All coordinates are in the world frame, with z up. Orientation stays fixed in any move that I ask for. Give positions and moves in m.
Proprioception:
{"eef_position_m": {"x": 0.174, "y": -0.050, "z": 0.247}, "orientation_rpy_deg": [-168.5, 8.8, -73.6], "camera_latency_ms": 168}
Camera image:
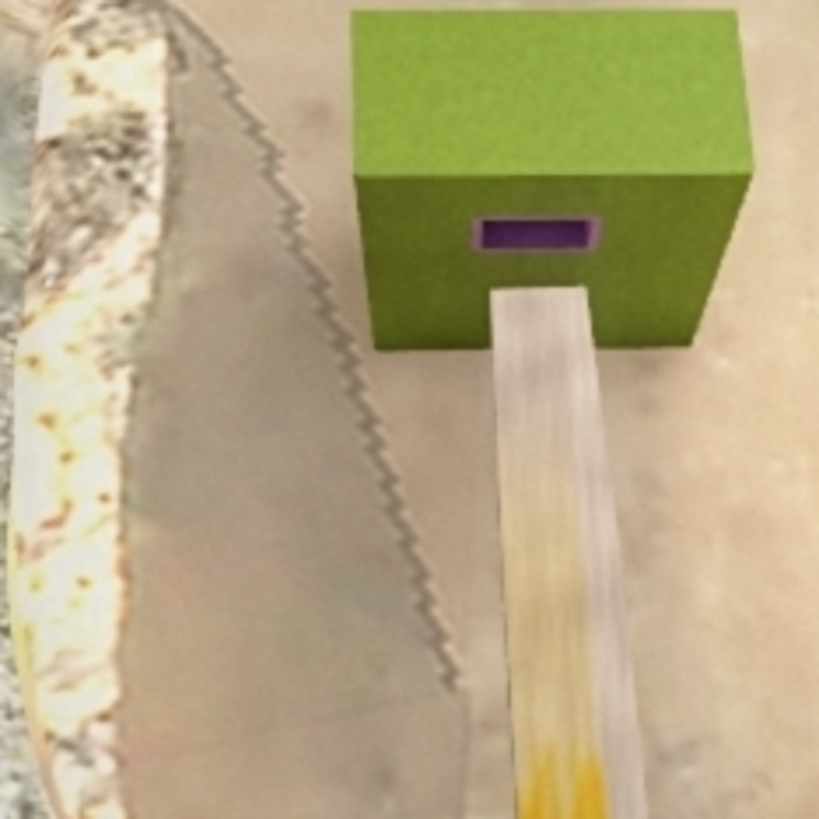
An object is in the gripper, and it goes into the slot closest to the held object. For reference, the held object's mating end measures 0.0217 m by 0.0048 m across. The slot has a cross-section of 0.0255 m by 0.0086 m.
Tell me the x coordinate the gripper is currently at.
0.174 m
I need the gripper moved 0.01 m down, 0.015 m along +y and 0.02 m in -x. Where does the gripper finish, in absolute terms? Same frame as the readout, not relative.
{"x": 0.154, "y": -0.035, "z": 0.237}
